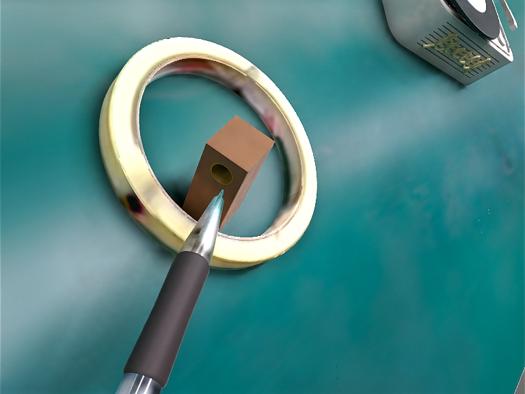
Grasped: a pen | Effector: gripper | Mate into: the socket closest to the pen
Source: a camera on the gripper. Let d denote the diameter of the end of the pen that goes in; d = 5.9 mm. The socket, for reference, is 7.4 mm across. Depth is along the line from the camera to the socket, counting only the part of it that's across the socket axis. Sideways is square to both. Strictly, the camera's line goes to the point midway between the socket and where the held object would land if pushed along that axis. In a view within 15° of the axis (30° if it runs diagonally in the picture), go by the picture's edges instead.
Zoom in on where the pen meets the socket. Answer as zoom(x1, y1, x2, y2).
zoom(140, 120, 290, 270)
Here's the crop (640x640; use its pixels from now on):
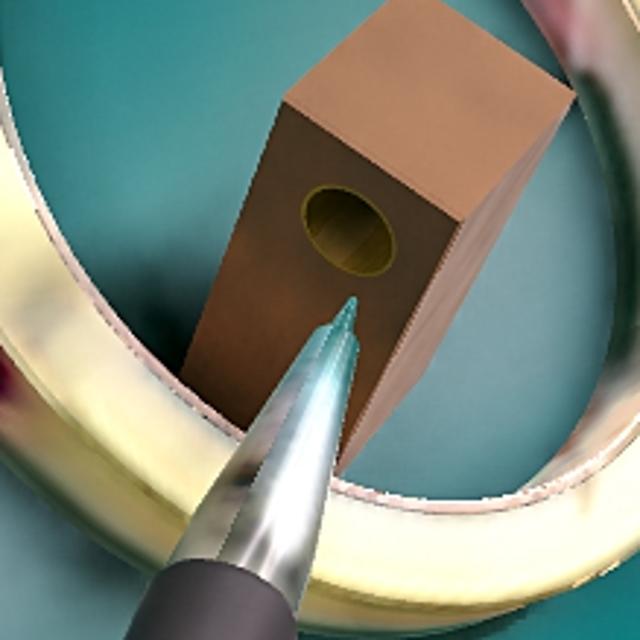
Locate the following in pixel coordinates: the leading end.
[353, 300]
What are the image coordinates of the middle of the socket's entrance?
[348, 231]
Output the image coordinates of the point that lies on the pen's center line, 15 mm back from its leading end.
[285, 463]
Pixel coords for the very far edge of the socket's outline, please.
[326, 255]
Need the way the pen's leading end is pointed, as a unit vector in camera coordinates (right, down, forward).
[0.23, -0.71, 0.67]
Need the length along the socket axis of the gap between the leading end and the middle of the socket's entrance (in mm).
7.4
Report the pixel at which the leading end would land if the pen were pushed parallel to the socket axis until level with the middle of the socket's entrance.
[406, 242]
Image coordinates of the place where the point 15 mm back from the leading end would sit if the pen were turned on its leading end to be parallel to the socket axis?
[231, 433]
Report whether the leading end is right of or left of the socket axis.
right
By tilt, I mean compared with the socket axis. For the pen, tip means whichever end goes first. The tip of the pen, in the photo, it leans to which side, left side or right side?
left
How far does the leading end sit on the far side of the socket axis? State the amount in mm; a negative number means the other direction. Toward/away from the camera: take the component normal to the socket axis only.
-3.5
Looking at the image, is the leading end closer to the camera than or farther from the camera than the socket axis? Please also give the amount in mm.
3.5 mm closer
